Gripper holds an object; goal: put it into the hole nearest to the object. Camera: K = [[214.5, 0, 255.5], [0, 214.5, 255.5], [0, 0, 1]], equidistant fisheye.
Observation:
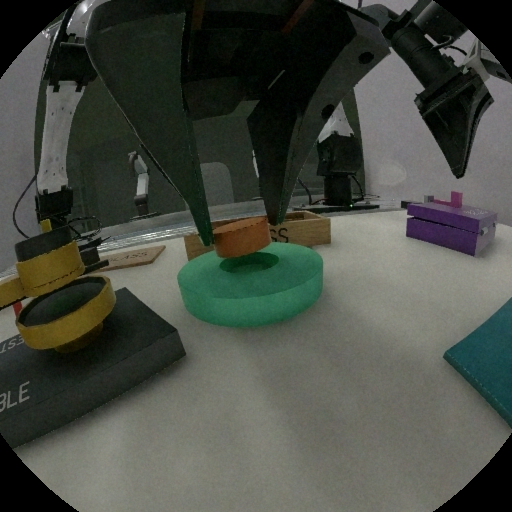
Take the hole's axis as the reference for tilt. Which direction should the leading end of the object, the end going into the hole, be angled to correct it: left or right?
left
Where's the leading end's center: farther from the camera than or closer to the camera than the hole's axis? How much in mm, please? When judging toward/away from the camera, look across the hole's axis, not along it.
Farther, 5.3 mm
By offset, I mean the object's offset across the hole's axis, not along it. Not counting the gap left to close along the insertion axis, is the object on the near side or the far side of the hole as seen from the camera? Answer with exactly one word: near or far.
far
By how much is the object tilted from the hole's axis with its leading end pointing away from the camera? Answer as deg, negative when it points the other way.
-1
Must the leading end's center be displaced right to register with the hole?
Yes
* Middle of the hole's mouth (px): (249, 261)
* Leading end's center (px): (243, 247)
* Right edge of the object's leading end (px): (271, 240)
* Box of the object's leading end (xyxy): [216, 238, 271, 258]
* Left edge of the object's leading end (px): (216, 254)
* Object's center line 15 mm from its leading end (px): (237, 224)
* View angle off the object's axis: 76°
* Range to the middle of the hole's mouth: 13.3 cm
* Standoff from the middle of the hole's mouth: 7.8 mm
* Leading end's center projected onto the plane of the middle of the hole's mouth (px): (245, 259)
